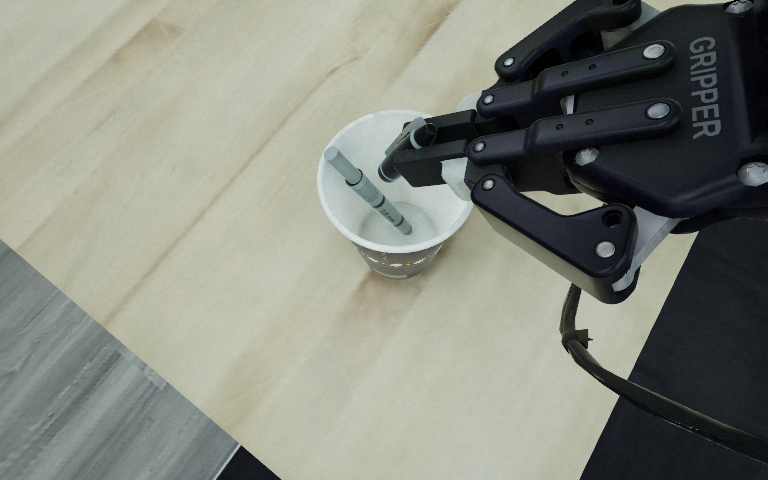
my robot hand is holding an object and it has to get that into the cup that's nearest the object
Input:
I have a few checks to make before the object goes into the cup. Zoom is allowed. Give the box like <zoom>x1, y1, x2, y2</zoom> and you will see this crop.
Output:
<zoom>270, 40, 540, 310</zoom>
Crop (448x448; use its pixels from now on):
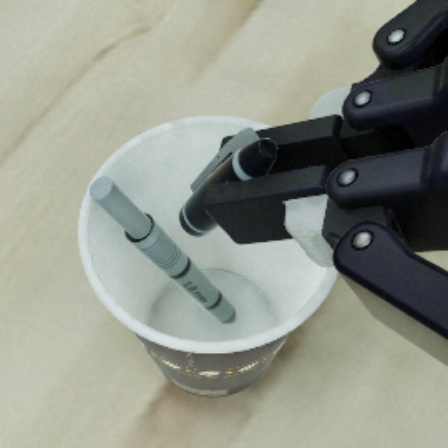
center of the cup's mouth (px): [210, 225]
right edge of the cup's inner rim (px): [336, 218]
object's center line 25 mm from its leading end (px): [227, 188]
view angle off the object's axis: 31°
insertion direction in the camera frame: [0.04, 0.33, 0.94]
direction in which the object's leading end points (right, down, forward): [-0.36, 0.22, 0.91]
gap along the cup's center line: 3.8 mm
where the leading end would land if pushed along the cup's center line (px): [196, 225]
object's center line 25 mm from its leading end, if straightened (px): [193, 177]
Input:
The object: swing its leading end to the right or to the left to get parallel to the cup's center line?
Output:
right
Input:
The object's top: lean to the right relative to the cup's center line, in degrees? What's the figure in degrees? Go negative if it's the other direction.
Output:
23
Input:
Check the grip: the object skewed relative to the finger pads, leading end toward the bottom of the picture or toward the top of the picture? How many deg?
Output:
2° up
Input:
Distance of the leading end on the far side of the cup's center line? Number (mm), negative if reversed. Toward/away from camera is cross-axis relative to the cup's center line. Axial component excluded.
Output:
0.3
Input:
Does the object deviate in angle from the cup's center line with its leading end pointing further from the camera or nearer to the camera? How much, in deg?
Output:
7° further
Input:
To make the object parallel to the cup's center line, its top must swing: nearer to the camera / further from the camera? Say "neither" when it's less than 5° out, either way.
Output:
further
